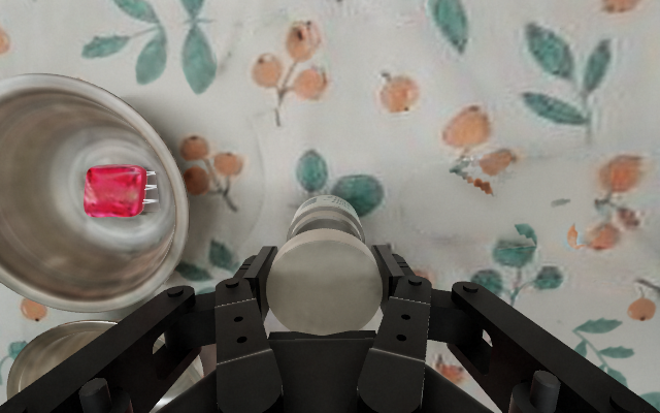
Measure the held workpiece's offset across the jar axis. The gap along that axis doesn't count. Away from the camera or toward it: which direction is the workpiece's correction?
Toward the camera.
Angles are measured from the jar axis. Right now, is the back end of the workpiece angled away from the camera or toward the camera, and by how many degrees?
Away from the camera, 4.6 degrees
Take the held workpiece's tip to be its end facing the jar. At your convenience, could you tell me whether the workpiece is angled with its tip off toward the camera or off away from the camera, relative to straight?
Toward
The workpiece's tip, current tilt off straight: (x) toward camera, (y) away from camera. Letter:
x
